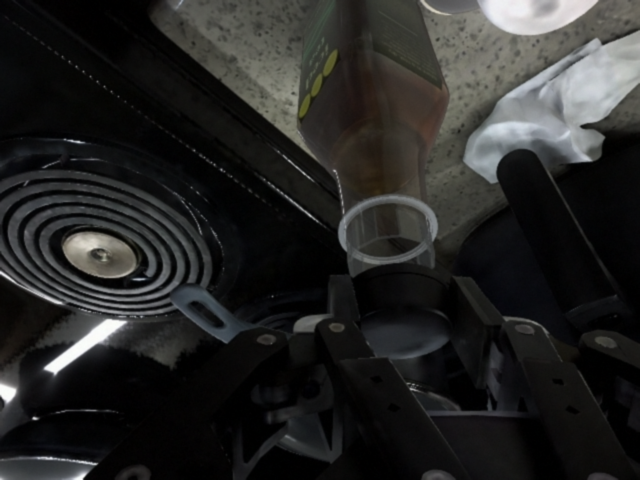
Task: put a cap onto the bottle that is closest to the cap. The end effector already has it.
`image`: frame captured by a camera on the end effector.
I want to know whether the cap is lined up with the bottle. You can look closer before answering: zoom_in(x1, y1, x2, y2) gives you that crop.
zoom_in(300, 190, 470, 360)
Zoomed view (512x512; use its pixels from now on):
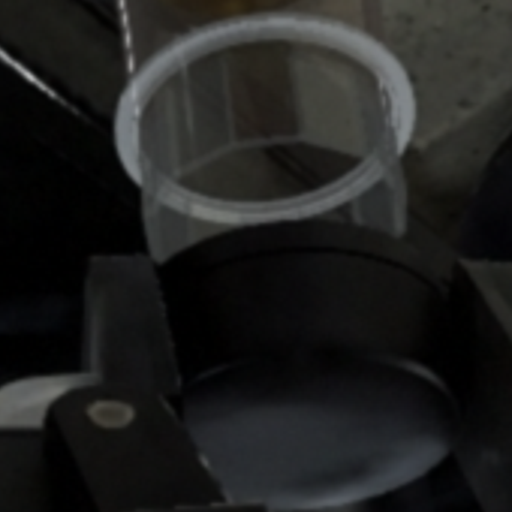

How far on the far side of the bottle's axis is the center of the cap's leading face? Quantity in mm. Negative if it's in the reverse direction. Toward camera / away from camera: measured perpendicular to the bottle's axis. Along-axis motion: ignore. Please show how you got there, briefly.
Leading end at (284,310), bottle at (274,223)
Gap along the axis ≈ 8.5 mm
Pushed straight on, it lands at (277,256)
Its miss has a component of 32.6 px away from the camera
Scale that way ≈ 4.95 px/mm
Offset = 32.6 / 4.95 = 6.6 mm
So: +6.6

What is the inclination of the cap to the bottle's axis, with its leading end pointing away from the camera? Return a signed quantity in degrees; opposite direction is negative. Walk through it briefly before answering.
Leading end at (284,310)
10 mm back along its center line: (293,380)
If it were straight, that would be at (293,379)
The difference has a component of 1.2 px away from the camera
At about 4.64 px/mm, that's 1.2 / 4.64 = 0.3 mm
Its rear end leans asin(0.3 / 10) = 2° that way, so its leading end points toward the camera
So: -2
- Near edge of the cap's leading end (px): (271,215)
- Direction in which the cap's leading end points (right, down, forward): [-0.01, -0.75, 0.66]
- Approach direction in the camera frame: [0.00, -0.74, 0.68]
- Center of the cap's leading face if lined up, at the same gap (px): (281,278)
